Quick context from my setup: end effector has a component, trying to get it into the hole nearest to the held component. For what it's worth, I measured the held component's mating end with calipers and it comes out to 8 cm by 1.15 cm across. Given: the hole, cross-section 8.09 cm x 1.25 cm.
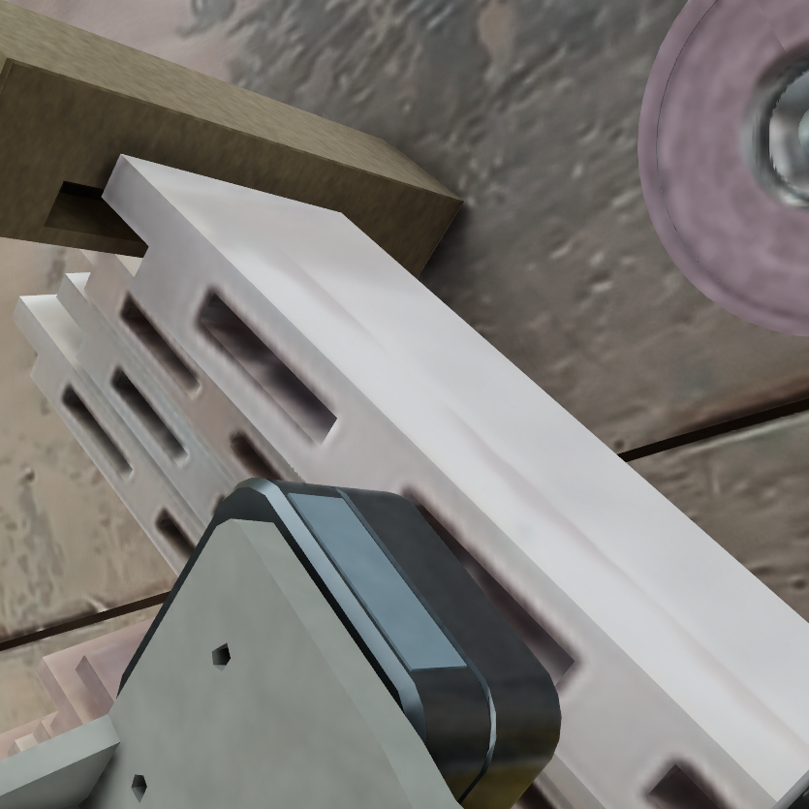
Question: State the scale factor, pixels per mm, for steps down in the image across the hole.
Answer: 3.7

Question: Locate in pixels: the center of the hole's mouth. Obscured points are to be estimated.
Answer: (178, 227)

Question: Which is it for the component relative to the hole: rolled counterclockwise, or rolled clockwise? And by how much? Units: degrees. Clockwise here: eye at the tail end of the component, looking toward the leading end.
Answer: Counterclockwise, 1°

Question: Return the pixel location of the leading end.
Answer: (234, 205)

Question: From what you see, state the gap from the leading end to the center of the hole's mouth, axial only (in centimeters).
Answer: 0.90 cm

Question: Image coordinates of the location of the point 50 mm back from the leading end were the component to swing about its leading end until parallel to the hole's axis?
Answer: (356, 315)

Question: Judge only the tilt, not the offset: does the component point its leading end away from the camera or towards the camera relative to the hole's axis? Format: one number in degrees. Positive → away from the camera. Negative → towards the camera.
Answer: +3

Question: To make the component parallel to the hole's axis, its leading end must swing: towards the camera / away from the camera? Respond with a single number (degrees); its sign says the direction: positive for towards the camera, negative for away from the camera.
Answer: +3

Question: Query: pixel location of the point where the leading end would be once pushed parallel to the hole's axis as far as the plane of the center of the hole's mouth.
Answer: (213, 187)

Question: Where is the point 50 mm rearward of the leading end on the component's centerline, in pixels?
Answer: (349, 313)

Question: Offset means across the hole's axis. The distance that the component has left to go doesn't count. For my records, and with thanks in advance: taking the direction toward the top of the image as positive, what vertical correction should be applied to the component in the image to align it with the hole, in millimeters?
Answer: -14.3 mm

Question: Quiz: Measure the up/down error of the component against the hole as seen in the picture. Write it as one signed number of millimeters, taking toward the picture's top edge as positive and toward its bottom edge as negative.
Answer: +14.3 mm

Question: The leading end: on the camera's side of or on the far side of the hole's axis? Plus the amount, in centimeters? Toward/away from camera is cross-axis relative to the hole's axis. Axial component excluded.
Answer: Far side, 0.01 cm

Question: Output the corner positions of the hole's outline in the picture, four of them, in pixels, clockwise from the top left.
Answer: (63, 180), (285, 227), (266, 263), (43, 226)

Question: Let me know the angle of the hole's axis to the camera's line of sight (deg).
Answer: 50°

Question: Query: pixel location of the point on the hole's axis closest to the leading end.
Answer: (197, 245)
